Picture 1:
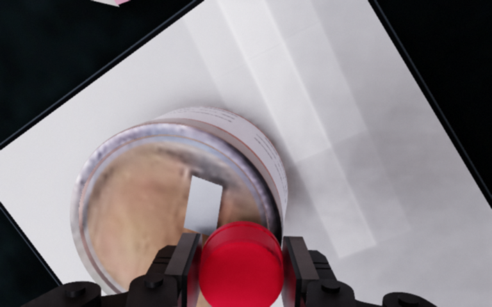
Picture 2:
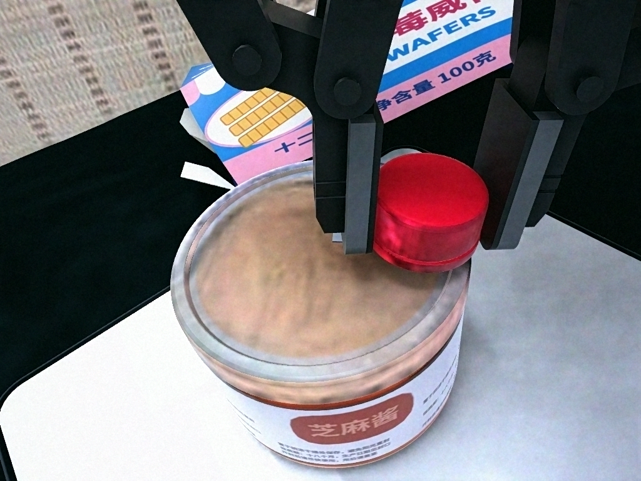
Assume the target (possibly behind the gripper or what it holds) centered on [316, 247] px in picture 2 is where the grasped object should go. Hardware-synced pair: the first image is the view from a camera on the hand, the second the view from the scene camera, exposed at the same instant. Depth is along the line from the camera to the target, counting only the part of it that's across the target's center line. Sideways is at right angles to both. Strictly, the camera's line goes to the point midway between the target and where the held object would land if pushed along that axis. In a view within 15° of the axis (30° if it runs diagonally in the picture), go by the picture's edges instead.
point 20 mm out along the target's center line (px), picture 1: (153, 254)
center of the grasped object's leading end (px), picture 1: (241, 259)
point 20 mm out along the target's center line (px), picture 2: (305, 194)
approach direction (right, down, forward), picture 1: [0.15, -0.24, 0.96]
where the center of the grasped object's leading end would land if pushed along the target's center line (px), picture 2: (420, 247)

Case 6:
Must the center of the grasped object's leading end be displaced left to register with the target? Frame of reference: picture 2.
yes

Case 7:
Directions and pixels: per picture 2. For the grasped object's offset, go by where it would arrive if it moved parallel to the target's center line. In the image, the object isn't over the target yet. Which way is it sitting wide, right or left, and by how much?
Right, 29.2 mm
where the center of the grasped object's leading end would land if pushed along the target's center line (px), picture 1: (244, 250)

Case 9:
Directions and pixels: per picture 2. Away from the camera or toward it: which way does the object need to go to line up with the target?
away

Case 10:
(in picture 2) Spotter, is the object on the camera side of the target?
Yes
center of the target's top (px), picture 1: (171, 230)
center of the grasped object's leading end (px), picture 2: (420, 230)
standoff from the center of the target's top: 6.6 mm
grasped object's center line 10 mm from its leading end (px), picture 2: (426, 201)
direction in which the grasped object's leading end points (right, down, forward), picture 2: [0.00, 0.71, 0.71]
